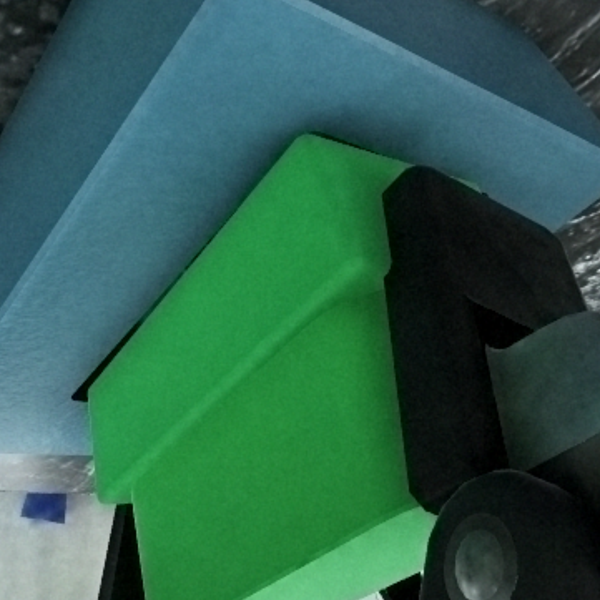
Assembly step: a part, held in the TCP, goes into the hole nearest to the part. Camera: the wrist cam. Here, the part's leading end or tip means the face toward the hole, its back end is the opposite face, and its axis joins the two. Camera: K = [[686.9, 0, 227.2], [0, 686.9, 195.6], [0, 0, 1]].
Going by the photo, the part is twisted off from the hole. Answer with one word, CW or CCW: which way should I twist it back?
CW

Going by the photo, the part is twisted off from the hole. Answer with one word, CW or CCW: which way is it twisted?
CCW

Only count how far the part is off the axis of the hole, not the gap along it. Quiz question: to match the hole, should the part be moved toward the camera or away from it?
Away from it

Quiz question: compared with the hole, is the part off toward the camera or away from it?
Toward it
